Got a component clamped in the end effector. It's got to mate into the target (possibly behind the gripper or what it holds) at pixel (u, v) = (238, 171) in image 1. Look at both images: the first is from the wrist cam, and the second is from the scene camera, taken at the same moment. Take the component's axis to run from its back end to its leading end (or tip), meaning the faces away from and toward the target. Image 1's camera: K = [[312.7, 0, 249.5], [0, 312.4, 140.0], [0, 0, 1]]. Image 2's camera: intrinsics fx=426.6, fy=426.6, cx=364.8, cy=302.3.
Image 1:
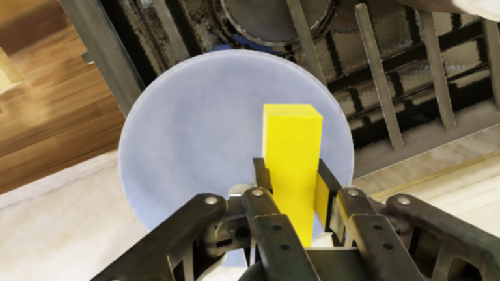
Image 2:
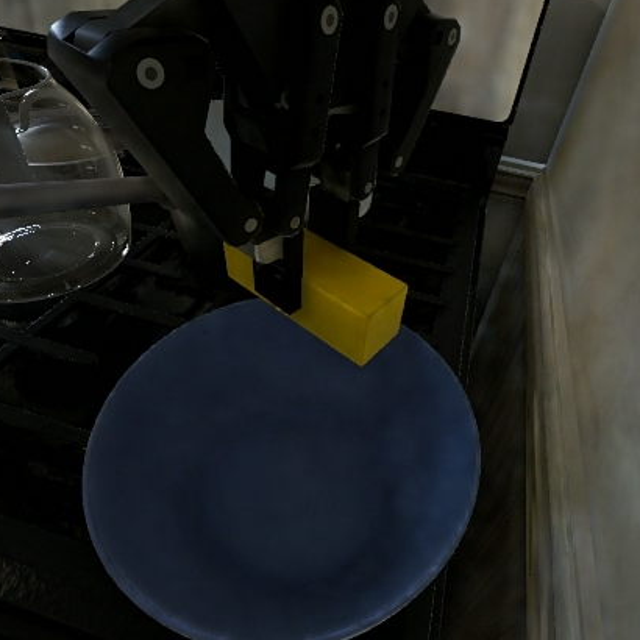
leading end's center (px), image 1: (283, 171)
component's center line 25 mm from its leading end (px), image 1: (289, 192)
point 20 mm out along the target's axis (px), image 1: (238, 183)
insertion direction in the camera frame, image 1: [-0.05, -0.31, 0.95]
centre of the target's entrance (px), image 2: (295, 415)
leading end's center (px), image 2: (309, 303)
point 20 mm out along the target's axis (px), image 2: (295, 388)
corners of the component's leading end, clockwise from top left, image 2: (227, 276), (269, 253), (398, 333), (361, 367)
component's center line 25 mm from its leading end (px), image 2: (310, 258)
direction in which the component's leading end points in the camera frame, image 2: [-0.10, 0.74, 0.67]
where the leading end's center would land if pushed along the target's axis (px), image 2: (307, 362)
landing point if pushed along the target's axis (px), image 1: (275, 148)
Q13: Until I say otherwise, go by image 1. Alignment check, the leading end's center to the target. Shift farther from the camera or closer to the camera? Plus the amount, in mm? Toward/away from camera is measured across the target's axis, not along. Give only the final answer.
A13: farther, 13 mm
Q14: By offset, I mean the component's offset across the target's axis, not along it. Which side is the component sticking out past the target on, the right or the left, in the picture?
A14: right
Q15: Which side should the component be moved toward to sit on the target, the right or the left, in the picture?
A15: left
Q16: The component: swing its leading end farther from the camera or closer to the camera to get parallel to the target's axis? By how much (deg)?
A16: 0°
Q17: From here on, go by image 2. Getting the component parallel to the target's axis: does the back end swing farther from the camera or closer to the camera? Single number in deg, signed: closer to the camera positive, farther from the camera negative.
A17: -1
